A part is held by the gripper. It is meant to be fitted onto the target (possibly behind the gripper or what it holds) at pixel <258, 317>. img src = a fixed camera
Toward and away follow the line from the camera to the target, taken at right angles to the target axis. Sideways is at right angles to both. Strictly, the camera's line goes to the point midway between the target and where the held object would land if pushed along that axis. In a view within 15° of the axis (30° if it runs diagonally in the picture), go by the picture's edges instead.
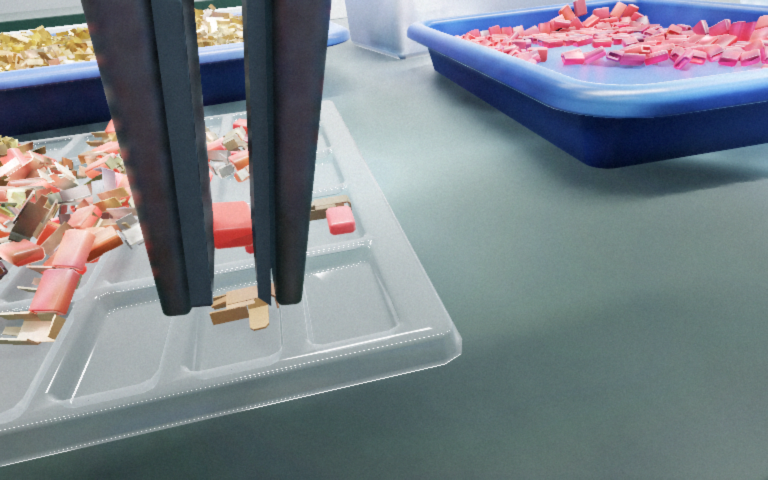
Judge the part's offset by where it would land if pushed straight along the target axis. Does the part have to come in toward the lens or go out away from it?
out
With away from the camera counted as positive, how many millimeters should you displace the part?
5.8 mm
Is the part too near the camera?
Yes
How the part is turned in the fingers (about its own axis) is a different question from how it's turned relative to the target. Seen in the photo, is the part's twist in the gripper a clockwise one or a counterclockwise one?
It's a counterclockwise twist.
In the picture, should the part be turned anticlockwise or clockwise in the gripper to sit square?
clockwise
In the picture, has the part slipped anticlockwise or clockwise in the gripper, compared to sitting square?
anticlockwise
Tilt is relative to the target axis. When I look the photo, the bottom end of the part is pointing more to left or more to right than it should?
left
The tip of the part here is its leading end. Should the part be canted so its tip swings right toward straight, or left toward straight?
Right
